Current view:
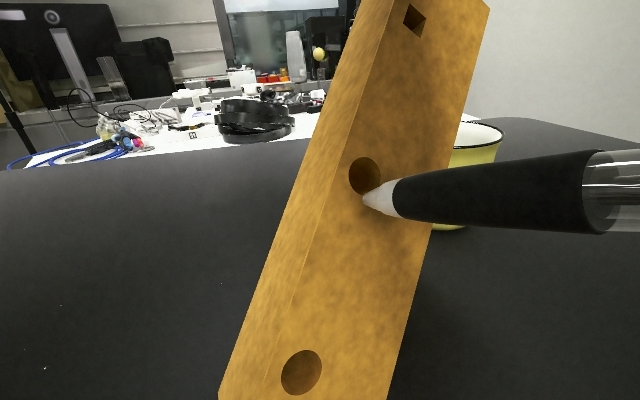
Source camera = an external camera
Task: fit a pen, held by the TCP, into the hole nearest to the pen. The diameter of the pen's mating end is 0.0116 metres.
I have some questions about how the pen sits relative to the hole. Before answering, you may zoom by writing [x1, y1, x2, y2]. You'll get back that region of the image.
[270, 100, 450, 280]
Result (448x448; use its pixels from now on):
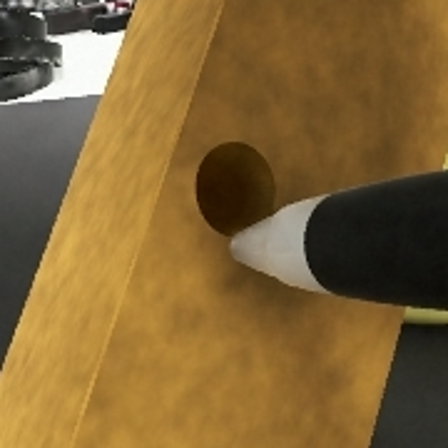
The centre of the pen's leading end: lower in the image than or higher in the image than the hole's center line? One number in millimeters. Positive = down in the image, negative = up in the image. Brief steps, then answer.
Leading end at (242, 247), hole at (236, 189)
Gap along the axis ≈ 0.8 mm
Pushed straight in, it lands at (238, 247)
Its miss has a component of 57.3 px down in the image
Scale that way ≈ 7.82 px/mm
Offset = 57.3 / 7.82 = 7.3 mm
Answer: 7.3
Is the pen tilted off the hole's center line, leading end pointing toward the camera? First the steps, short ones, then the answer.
If it were straight, the pen would be seen about 35° from end-on
It's seen about 33° from end-on
Its back end leans 35 - 33 = 2° toward the camera, so its leading end points away from the camera
Answer: No
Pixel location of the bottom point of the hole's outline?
(240, 237)
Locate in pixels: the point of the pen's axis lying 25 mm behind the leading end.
(395, 242)
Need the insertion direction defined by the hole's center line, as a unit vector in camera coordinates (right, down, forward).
[-0.42, 0.01, 0.91]
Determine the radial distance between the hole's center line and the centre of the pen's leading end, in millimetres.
7.3 mm
